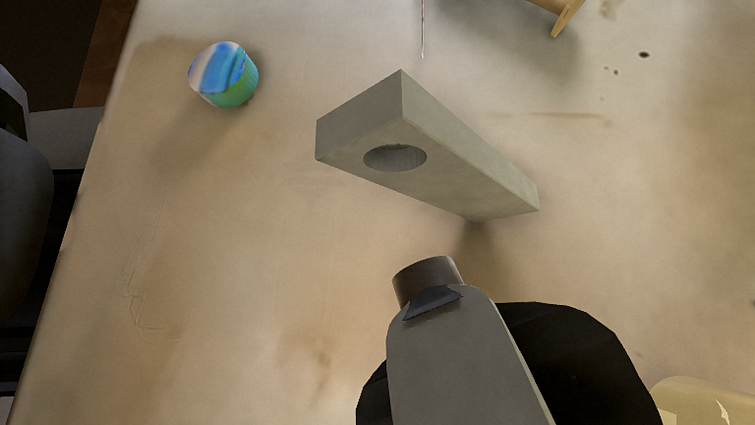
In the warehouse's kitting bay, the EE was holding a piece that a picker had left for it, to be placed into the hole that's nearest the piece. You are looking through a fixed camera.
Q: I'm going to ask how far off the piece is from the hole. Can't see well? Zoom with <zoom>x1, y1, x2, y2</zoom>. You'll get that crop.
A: <zoom>310, 90, 570, 350</zoom>
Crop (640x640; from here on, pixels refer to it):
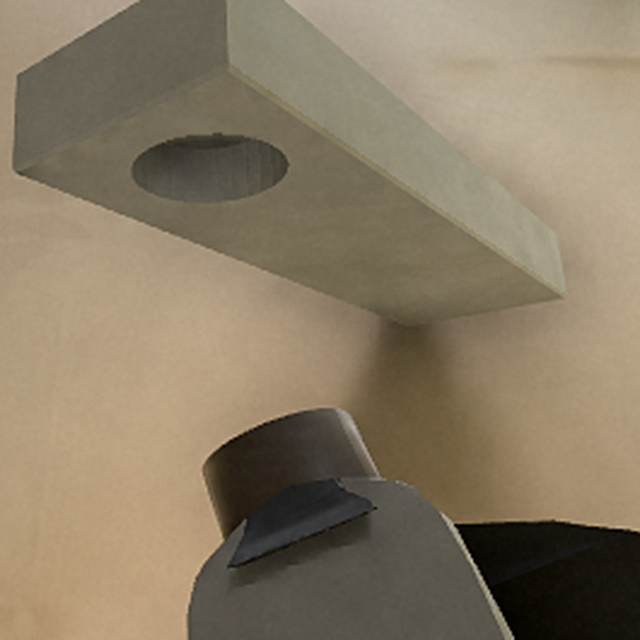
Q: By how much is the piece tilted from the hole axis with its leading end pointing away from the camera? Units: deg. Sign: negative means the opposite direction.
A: 14
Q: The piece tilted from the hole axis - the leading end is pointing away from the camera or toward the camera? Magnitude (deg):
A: away, 14 degrees
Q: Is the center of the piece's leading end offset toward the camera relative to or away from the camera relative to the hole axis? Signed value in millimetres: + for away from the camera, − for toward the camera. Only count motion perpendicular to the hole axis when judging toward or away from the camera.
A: 2
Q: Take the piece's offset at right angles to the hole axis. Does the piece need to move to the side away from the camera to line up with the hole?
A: No
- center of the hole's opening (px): (209, 171)
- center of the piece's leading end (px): (276, 446)
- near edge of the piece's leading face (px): (271, 419)
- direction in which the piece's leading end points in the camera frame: [-0.29, -0.81, 0.50]
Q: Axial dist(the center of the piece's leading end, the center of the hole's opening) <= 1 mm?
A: no
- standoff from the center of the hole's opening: 28 mm
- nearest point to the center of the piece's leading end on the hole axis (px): (218, 446)
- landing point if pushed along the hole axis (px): (262, 176)
